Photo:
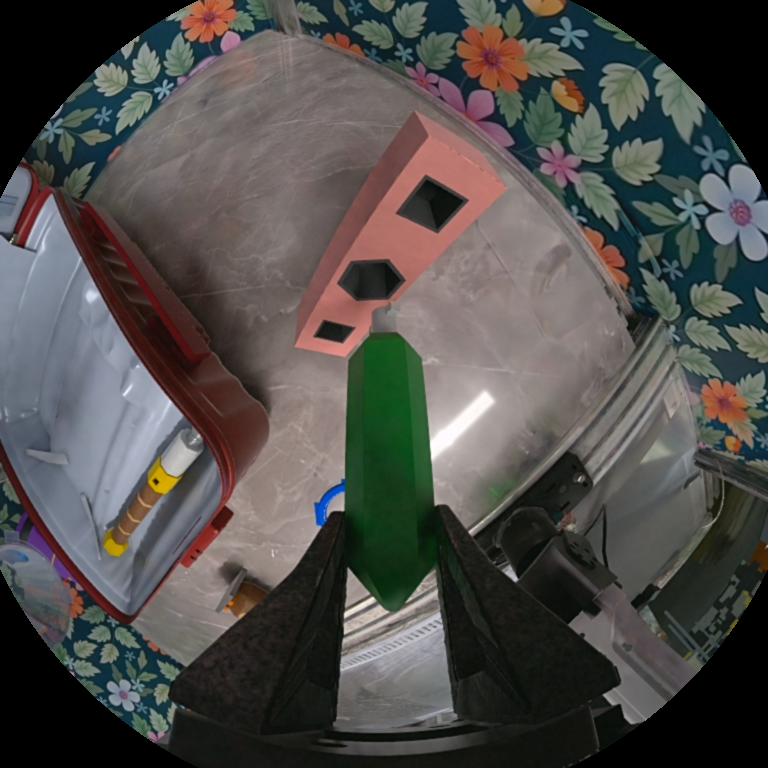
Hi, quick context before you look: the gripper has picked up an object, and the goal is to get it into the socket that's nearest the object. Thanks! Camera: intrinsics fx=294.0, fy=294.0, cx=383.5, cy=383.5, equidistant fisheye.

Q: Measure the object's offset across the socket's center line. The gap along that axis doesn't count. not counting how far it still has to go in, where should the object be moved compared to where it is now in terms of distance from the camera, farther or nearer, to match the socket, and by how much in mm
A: farther, 2.1 mm
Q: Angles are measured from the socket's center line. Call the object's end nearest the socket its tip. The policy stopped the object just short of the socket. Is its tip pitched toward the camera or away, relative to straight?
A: Its tip is pitched away from the camera.
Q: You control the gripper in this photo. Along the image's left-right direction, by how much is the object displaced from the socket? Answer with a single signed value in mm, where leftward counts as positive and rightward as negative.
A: -5.6 mm
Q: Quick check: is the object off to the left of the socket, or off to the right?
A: It's off to the right.
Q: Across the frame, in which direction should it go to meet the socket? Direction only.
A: left
